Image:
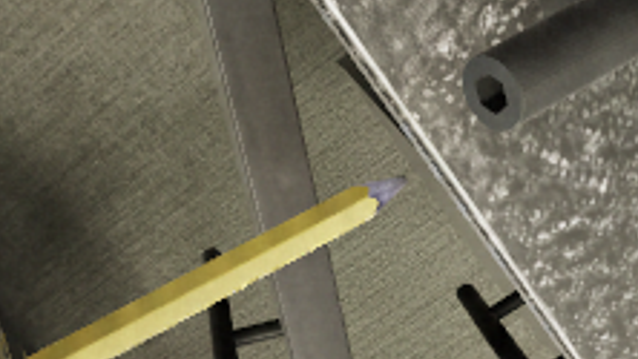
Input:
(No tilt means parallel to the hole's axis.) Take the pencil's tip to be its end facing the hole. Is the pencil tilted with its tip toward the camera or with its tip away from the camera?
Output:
It's tilted 6° with its tip away from the camera.
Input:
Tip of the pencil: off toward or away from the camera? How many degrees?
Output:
Away, 6°
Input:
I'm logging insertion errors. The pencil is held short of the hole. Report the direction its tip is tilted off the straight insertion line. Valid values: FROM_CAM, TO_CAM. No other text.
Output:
FROM_CAM
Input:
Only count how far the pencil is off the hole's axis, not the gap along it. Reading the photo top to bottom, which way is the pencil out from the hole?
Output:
Toward the bottom
